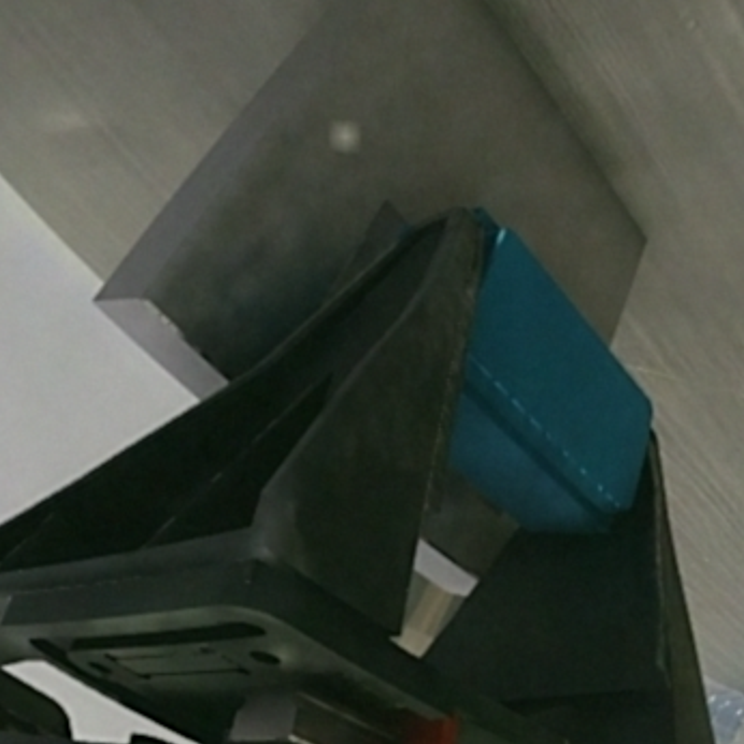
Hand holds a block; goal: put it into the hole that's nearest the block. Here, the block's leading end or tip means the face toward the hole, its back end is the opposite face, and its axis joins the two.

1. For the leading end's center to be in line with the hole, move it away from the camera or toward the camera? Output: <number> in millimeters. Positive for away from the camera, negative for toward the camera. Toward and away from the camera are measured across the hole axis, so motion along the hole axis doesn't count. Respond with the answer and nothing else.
+3.3
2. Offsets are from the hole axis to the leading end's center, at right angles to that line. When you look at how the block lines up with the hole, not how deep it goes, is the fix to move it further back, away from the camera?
Yes
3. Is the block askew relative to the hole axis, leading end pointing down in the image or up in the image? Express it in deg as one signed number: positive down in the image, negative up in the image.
+5
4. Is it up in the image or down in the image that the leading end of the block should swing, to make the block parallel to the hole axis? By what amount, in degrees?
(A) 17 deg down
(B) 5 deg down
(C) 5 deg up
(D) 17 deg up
C
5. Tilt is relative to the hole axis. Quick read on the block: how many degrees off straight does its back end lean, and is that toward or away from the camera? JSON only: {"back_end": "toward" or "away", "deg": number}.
{"back_end": "away", "deg": 2}
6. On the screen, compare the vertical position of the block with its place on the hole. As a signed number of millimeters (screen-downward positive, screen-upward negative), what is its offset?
+4.5 mm
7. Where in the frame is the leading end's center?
[470, 391]
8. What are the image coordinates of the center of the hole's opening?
[445, 369]
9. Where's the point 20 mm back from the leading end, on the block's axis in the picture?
[555, 382]
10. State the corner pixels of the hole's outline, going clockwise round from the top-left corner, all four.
[386, 197], [553, 389], [500, 518], [299, 337]
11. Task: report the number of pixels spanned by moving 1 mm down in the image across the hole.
4.8
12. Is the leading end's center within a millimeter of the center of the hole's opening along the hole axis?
no
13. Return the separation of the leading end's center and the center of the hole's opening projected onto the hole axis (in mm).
9.9 mm
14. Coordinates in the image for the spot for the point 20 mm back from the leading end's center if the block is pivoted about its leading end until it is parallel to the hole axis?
[553, 392]
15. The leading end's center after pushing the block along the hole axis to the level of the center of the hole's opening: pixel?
[434, 390]
